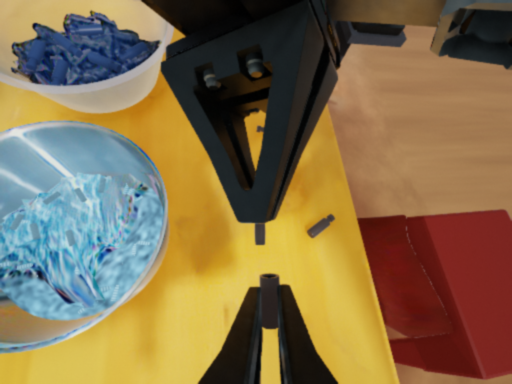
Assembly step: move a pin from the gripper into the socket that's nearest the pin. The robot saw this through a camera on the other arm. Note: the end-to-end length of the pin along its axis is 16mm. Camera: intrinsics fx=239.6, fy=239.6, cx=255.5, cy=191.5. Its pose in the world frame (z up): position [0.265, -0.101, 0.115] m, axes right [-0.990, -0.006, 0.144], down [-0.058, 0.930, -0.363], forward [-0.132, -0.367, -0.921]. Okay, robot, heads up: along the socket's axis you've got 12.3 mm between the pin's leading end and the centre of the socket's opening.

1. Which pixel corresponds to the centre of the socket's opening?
(269, 275)

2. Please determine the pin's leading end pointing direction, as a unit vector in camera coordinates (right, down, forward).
[0.02, 0.99, -0.11]

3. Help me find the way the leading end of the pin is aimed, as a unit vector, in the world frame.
[-0.06, 0.96, -0.26]

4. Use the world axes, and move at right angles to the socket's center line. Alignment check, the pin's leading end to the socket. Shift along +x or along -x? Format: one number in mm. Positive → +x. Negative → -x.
-2.5

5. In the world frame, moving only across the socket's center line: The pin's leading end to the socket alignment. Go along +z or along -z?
+z

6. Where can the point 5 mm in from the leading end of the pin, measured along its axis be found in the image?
(260, 233)

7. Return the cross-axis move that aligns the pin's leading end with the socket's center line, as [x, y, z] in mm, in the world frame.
[-2.5, 1.9, 7.5]

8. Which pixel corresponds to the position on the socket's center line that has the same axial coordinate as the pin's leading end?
(268, 246)

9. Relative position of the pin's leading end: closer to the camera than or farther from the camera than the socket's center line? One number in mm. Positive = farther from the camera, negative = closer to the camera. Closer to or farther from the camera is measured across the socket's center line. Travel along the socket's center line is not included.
7.2

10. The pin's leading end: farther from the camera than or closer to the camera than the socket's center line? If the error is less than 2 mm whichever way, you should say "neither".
farther

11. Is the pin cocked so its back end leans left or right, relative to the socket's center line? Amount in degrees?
0.1 deg left

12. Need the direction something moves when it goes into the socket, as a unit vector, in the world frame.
[-0.06, 0.96, -0.26]

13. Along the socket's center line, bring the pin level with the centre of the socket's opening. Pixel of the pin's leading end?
(260, 271)

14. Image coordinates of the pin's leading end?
(260, 244)
